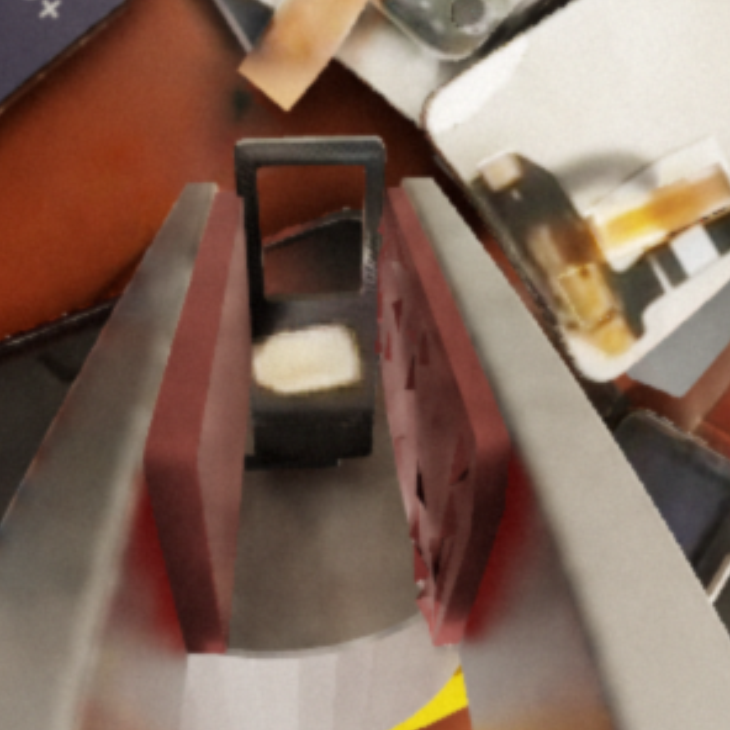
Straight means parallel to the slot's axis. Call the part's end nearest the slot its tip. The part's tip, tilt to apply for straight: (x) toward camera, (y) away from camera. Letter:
x

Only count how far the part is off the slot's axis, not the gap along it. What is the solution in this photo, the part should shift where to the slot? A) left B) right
A
